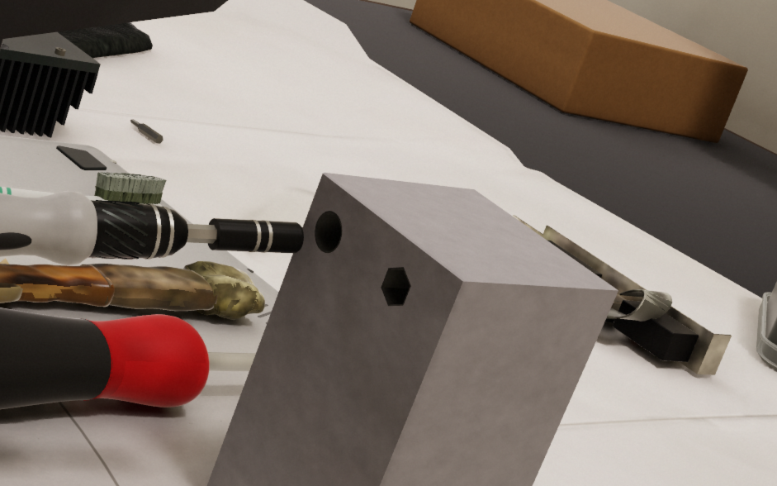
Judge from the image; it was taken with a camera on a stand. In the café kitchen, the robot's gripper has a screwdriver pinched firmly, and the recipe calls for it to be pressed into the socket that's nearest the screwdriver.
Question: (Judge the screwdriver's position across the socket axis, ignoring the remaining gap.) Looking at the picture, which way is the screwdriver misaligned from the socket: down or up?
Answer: Down

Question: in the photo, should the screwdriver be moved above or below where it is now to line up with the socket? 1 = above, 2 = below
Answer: 1

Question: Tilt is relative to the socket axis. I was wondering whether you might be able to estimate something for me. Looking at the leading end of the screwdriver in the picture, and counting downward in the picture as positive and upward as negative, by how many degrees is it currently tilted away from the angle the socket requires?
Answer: -2°

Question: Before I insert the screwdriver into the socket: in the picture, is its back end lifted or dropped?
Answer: Dropped

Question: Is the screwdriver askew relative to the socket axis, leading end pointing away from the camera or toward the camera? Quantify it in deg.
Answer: 12° toward

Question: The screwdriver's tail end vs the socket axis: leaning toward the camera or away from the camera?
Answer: away

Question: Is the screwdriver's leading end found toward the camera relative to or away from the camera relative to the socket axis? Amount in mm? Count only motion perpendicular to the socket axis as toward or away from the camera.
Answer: 0.9 mm away
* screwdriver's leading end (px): (297, 237)
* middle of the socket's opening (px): (328, 232)
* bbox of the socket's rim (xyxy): [315, 212, 341, 251]
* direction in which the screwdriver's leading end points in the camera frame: [0.86, 0.04, 0.50]
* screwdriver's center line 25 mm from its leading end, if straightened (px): (201, 230)
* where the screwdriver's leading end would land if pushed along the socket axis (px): (324, 240)
